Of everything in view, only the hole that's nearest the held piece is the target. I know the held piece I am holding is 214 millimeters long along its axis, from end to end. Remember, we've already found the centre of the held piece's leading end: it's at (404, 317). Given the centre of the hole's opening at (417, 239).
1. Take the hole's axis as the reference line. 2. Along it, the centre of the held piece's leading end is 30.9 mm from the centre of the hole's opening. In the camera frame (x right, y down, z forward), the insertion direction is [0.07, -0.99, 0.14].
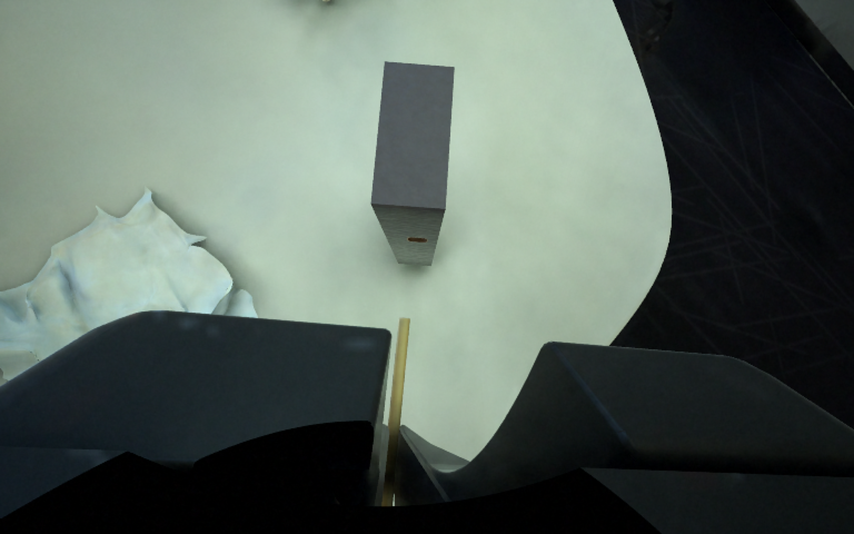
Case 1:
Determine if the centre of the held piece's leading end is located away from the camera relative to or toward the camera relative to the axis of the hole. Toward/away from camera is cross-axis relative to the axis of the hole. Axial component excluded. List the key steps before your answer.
Leading end at (404, 317), hole at (417, 239)
Gap along the axis ≈ 30.9 mm
Pushed straight in, it lands at (410, 237)
Its miss has a component of 1.7 px toward the camera
Scale that way ≈ 0.57 px/mm
Offset = 1.7 / 0.57 = 3.0 mm
Final answer: toward

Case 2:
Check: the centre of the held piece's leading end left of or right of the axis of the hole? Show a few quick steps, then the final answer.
Leading end at (404, 317), hole at (417, 239)
Gap along the axis ≈ 30.9 mm
Pushed straight in, it lands at (410, 237)
Its miss has a component of 6.8 px left
Scale that way ≈ 2.53 px/mm
Offset = 6.8 / 2.53 = 2.7 mm
Final answer: left

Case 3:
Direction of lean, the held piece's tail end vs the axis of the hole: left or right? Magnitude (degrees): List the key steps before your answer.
Leading end at (404, 317)
50 mm back along its center line: (390, 458)
If it were straight, that would be at (393, 460)
The difference has a component of 2.9 px left
At about 2.81 px/mm, that's 2.9 / 2.81 = 1.0 mm
Its tail end leans asin(1.0 / 50) = 1° that way, so its leading end points right
Final answer: left, 1°
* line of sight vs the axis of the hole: 77°
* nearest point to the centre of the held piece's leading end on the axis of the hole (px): (411, 318)
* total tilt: 2°
